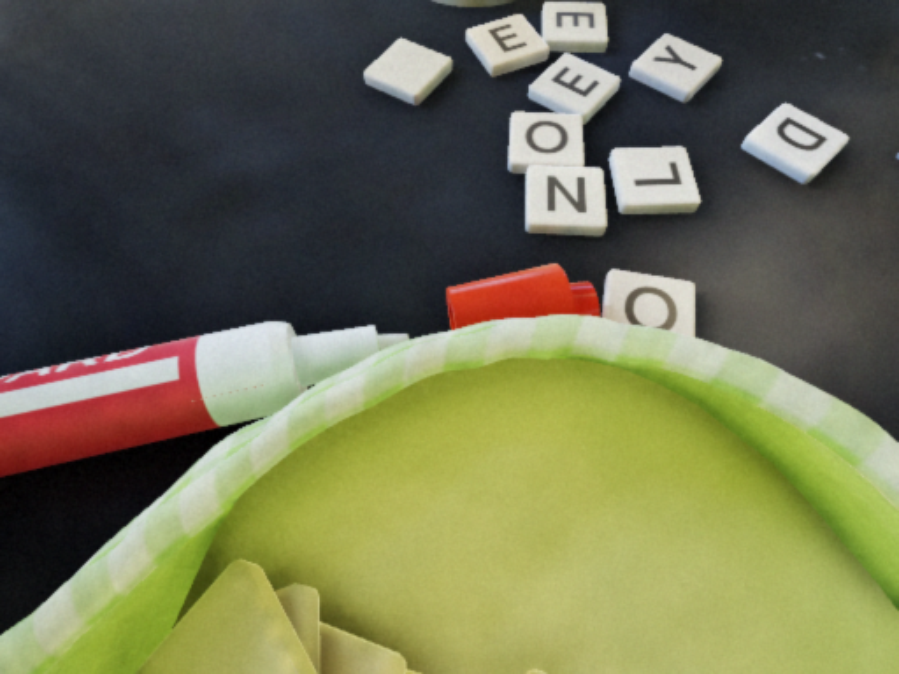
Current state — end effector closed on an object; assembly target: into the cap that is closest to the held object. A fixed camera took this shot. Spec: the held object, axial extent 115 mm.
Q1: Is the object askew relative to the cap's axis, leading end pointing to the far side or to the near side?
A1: Far side

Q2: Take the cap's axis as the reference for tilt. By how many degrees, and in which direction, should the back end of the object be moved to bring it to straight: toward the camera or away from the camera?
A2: 4.1°, away from the camera

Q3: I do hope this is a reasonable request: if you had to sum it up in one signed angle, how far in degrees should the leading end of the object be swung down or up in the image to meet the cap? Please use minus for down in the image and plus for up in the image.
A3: -2.5°

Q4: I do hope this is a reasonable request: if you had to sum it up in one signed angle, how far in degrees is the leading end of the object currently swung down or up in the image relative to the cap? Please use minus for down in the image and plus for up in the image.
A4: +2.5°

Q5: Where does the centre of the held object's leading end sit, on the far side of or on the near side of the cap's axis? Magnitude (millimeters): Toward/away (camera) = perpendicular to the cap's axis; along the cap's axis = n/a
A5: Can't tell exactly from this view: probably between 14.0 mm to the near side and 7.0 mm to the far side. I'd look again from closer, or from another side.

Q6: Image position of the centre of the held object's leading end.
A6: (408, 338)

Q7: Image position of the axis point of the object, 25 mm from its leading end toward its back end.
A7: (283, 365)

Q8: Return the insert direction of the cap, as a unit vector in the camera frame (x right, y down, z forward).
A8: [0.98, -0.17, 0.06]

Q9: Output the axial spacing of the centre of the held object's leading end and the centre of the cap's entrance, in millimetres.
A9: 9.0

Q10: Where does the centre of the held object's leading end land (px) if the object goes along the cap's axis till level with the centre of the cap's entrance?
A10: (453, 330)

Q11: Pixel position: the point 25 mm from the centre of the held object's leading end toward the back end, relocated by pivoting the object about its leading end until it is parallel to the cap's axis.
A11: (284, 359)

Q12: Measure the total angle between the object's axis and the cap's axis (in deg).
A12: 4.8
